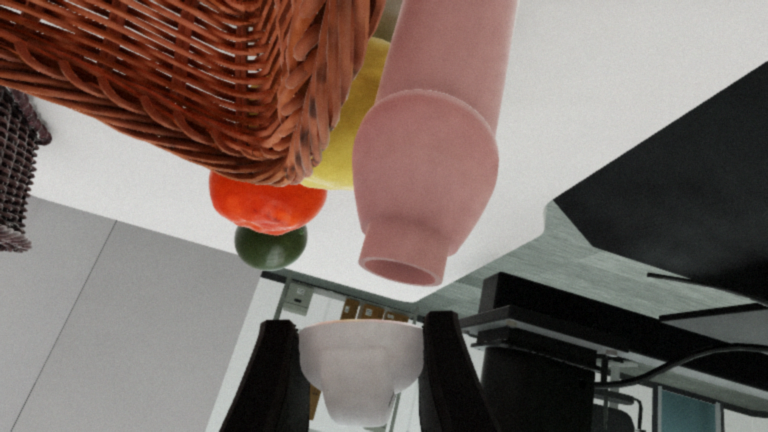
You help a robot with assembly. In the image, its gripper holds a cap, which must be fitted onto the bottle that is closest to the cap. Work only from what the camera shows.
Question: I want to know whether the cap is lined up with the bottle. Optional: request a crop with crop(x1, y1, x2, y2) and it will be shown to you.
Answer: crop(250, 182, 500, 432)
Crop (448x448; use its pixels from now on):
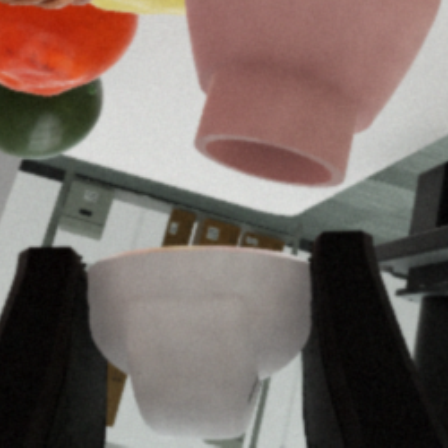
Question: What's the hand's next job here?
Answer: Tilt the cap's back end 14 deg left and 4 deg away from the camera, pivoting on its leading end. Shift the cap 5 mm right and 7 mm toward the camera. Then push it straight on.
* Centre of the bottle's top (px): [268, 163]
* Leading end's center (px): [202, 266]
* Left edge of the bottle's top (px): [193, 144]
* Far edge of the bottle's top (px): [262, 179]
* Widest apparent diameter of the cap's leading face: 226 px
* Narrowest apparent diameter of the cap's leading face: 40 px
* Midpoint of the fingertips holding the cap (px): [200, 282]
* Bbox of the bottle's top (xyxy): [193, 134, 345, 187]
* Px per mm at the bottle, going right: 8.2
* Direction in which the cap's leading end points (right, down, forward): [-0.01, -0.91, 0.41]
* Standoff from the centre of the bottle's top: 13 mm
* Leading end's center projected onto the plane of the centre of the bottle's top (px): [228, 167]
